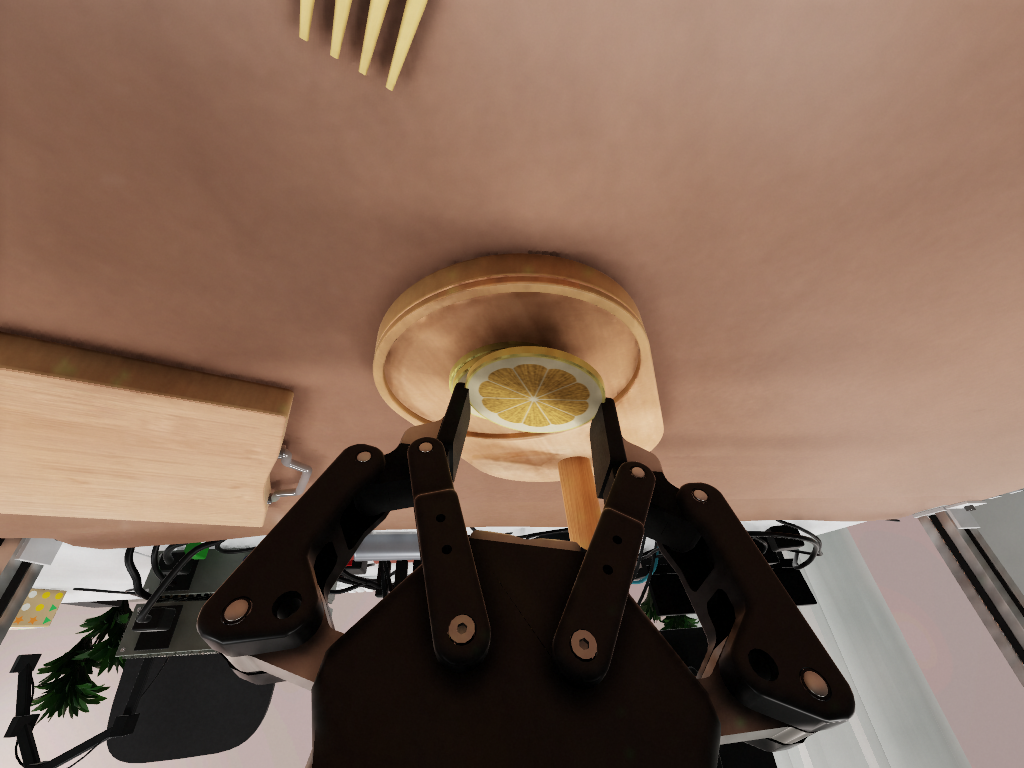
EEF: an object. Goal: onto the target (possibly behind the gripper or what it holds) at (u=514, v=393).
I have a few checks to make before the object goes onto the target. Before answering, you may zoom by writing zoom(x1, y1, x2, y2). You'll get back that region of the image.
zoom(410, 210, 690, 490)
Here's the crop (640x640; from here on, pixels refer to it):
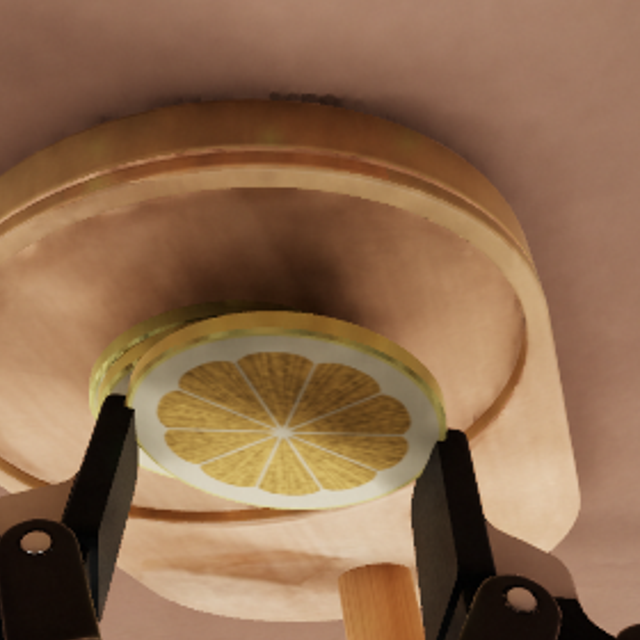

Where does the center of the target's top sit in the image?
(239, 418)

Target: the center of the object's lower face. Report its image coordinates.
(284, 413)

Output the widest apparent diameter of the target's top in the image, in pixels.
282 px

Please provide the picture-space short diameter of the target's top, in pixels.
151 px

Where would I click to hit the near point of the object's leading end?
(279, 309)

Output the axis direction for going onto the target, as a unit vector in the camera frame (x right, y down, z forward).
[-0.07, -0.83, 0.55]

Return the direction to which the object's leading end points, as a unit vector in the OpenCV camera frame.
[0.10, -0.81, 0.58]

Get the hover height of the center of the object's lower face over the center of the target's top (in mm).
10 mm

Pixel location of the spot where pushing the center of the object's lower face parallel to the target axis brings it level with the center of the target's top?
(279, 369)

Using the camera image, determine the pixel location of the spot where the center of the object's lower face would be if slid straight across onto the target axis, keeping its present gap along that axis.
(242, 460)

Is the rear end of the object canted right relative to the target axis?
No

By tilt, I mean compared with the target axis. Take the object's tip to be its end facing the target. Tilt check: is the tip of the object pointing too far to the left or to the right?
right

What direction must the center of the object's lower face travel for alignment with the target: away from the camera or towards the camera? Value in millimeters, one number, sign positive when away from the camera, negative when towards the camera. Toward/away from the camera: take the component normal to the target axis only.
+16

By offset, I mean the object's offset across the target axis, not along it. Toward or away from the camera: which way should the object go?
Away from the camera

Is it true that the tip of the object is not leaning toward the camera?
Yes
